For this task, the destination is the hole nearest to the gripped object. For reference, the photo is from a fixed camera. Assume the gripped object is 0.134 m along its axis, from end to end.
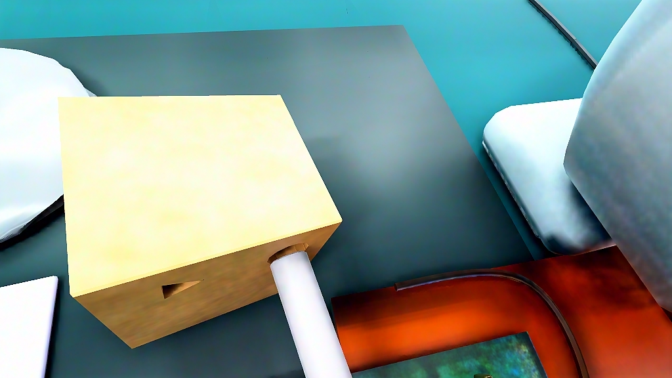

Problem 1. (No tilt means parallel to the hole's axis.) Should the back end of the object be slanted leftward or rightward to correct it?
It should be slanted rightward.
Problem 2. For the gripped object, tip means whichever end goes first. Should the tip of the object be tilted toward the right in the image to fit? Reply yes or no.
no
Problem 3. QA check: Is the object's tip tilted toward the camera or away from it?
The tip is tilted 7.6° toward the camera.
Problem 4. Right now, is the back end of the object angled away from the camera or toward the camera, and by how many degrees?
Away from the camera, 7.6 degrees
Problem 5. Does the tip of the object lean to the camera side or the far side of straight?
It leans to the camera side, by 7.6°.
